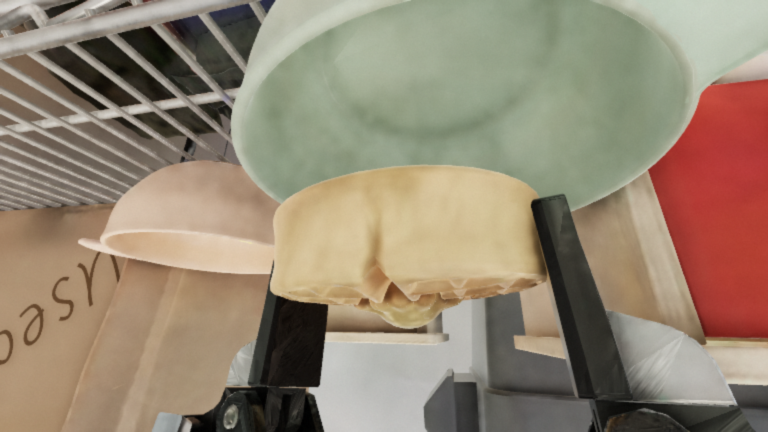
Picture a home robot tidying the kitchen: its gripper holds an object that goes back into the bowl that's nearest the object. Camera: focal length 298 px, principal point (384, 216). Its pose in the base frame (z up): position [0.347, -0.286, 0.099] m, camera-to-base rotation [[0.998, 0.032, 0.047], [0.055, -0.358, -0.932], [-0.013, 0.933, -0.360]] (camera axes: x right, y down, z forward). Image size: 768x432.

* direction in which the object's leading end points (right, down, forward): [-0.04, -0.95, 0.32]
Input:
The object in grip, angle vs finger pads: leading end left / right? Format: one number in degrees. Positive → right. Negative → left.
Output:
2
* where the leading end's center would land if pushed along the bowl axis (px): (402, 181)
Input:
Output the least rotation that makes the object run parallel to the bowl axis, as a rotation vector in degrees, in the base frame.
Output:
[-2, -3, 0]
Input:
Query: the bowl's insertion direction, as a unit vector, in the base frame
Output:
[0.00, 0.00, -1.00]
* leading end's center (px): (403, 218)
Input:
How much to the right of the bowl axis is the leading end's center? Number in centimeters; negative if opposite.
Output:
-1.0
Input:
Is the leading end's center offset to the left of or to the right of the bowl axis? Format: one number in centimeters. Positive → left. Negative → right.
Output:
1.0
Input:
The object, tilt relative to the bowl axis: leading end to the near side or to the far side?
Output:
near side
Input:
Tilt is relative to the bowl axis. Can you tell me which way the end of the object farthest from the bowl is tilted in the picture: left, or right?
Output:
Right
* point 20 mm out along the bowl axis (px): (439, 242)
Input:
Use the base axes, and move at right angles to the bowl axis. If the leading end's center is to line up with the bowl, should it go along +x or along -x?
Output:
+x
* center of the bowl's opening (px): (436, 181)
